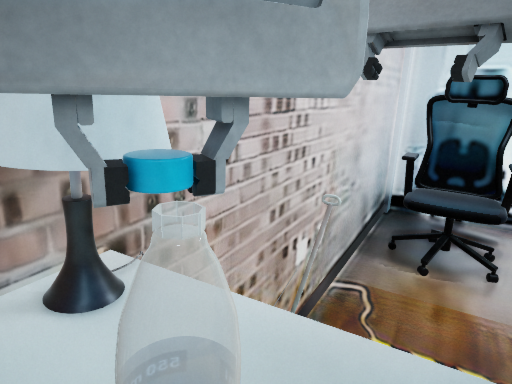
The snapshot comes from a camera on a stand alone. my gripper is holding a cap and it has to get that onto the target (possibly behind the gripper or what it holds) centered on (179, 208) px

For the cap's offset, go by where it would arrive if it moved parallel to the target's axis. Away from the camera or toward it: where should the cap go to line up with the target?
Away from it
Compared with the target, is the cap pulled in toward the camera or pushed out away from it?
Pulled in
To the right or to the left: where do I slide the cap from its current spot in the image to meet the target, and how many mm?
To the right, 8.9 mm
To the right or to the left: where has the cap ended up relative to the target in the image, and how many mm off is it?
To the left, 8.9 mm
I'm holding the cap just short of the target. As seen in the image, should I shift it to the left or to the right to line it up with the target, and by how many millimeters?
To the right, 8.9 mm
